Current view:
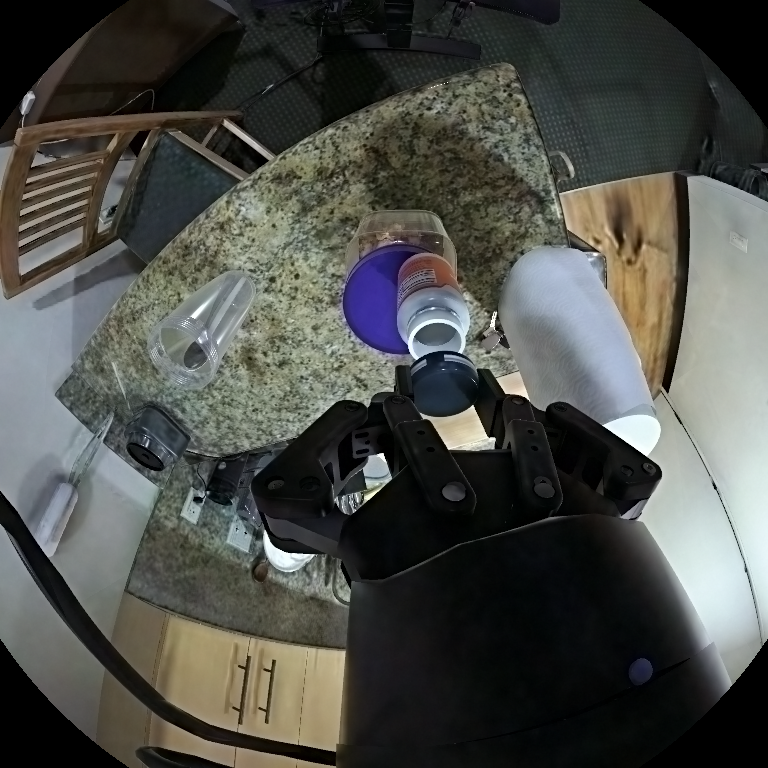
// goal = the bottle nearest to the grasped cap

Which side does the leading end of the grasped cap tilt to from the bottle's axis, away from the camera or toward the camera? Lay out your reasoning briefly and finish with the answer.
Leading end at (441, 376)
10 mm back along its center line: (443, 390)
If it were straight, that would be at (443, 389)
The difference has a component of 1.1 px away from the camera
At about 1.37 px/mm, that's 1.1 / 1.37 = 0.8 mm
Its tail end leans asin(0.8 / 10) = 5° that way, so its leading end points toward the camera
Answer: Toward
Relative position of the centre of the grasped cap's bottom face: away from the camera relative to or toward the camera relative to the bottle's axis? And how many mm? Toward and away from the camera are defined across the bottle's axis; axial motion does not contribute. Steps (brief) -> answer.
Leading end at (441, 376), bottle at (437, 343)
Gap along the axis ≈ 31.3 mm
Pushed straight on, it lands at (437, 343)
Its miss has a component of 0.0 px toward the camera
Scale that way ≈ 1.3 px/mm
Offset = 0.0 / 1.3 = 0.0 mm
Answer: 0.0 mm
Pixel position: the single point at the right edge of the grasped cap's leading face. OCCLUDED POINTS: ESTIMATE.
(476, 371)
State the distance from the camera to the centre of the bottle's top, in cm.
19.9 cm
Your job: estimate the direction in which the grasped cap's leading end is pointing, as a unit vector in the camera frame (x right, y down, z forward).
[0.02, -0.73, 0.68]
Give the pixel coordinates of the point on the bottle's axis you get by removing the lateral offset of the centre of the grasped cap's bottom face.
(441, 376)
